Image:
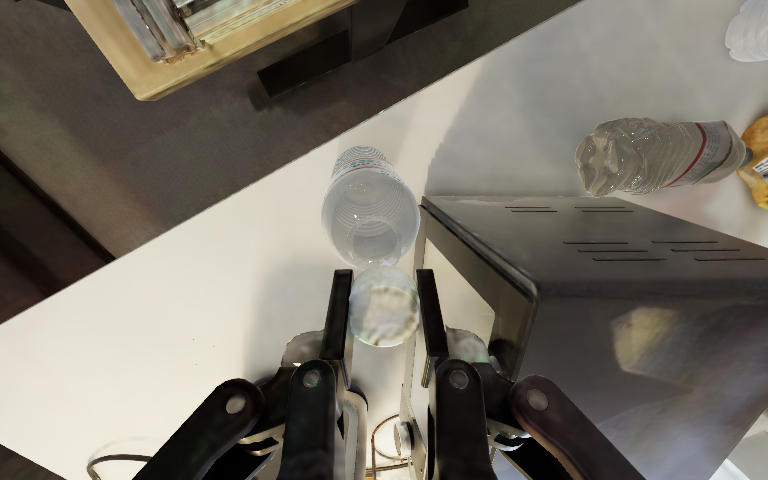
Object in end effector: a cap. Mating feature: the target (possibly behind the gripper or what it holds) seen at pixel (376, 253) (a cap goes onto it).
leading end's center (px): [383, 297]
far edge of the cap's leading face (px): [388, 326]
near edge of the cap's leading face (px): [378, 265]
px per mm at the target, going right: 2.0
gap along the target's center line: 33.9 mm
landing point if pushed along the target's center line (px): [376, 257]
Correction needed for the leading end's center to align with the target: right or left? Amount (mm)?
0.3 mm right
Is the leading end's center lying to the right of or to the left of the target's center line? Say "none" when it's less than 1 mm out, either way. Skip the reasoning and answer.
none
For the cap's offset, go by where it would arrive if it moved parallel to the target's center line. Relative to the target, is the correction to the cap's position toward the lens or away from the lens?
Toward the lens
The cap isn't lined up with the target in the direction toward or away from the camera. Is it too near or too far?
Too far
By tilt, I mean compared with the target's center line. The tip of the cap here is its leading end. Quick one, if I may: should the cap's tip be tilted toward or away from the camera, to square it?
Toward
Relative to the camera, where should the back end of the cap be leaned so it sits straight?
Away from the camera
